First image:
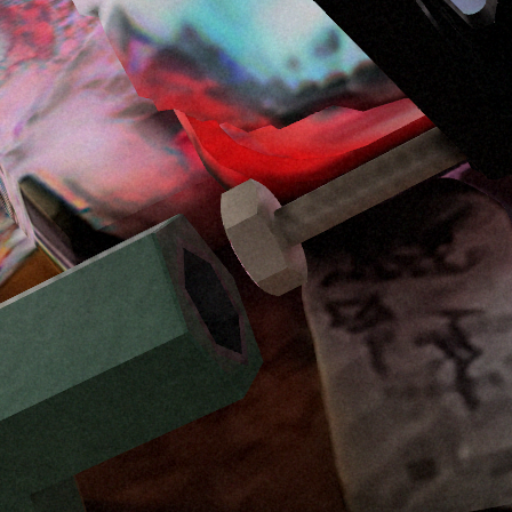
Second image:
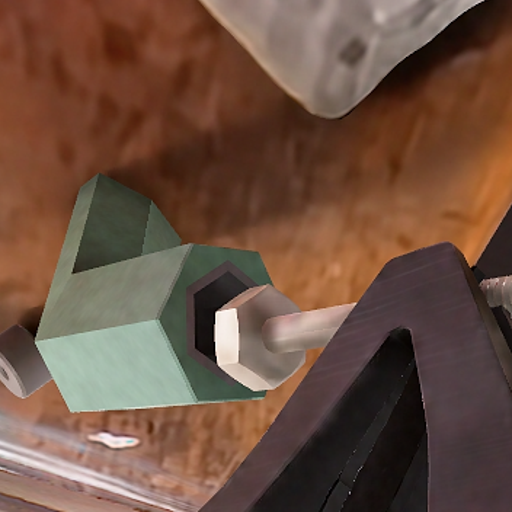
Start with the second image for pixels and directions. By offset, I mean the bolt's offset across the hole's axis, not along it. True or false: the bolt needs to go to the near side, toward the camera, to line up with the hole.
False

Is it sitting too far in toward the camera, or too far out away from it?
Too far in toward the camera

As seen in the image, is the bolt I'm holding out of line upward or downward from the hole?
downward

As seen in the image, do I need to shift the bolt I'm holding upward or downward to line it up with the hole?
upward

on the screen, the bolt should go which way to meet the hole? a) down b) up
b
